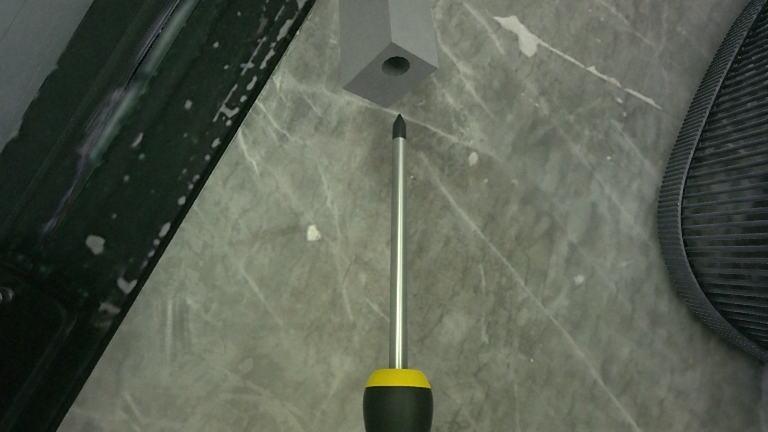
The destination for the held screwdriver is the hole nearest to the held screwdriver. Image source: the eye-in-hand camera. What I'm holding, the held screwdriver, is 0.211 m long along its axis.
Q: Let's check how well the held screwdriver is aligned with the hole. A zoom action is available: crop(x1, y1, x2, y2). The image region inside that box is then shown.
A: crop(320, 30, 460, 170)
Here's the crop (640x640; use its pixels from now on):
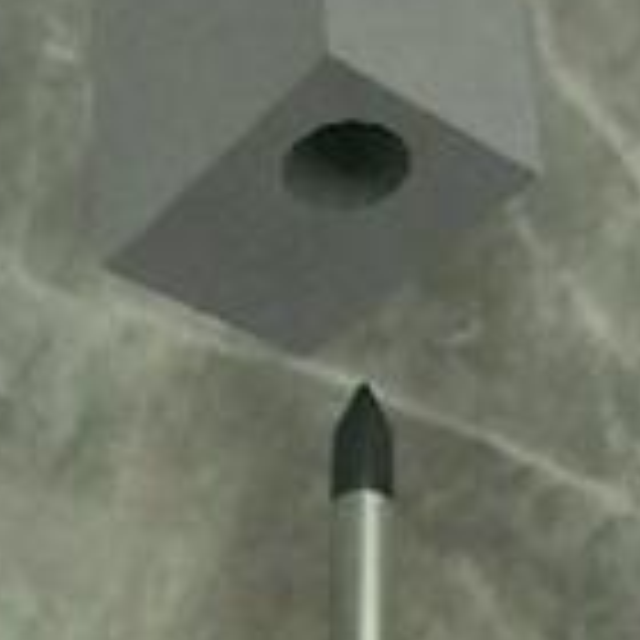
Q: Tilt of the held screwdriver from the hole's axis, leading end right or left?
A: Right
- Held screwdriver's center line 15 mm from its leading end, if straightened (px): (376, 527)
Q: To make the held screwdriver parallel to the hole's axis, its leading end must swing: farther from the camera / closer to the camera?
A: Closer
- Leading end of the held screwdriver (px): (363, 385)
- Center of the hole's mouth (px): (346, 167)
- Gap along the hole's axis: 19 mm
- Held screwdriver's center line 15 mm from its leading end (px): (363, 520)
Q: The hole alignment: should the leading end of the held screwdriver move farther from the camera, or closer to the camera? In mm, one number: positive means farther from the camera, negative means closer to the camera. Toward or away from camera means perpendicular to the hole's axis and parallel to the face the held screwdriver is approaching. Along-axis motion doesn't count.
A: -7
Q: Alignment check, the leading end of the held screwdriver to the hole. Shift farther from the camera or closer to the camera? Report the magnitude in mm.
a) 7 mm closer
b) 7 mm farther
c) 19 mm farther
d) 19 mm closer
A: a
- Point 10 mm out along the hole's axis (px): (354, 256)
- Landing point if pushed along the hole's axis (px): (348, 216)
